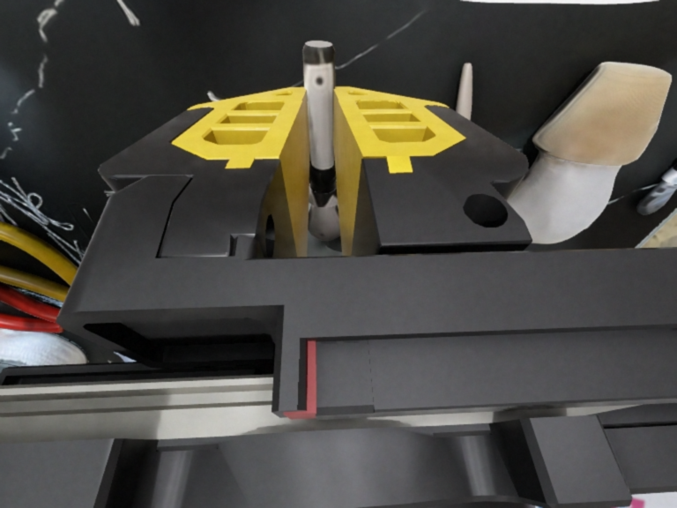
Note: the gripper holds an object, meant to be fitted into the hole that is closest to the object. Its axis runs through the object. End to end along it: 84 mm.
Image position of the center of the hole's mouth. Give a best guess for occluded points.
(344, 244)
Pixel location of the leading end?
(325, 238)
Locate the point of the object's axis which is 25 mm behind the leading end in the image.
(324, 201)
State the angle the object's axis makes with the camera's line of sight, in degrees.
37
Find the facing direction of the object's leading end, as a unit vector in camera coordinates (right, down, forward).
[-0.02, 0.56, 0.83]
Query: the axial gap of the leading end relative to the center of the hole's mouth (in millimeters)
2
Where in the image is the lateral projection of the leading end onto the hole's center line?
(344, 241)
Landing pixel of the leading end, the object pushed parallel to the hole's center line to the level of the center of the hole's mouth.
(325, 241)
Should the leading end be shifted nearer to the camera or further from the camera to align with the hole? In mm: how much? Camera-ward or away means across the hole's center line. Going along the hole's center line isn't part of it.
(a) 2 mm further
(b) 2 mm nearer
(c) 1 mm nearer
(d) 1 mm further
b
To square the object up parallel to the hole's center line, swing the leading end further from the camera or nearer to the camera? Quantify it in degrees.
1° nearer
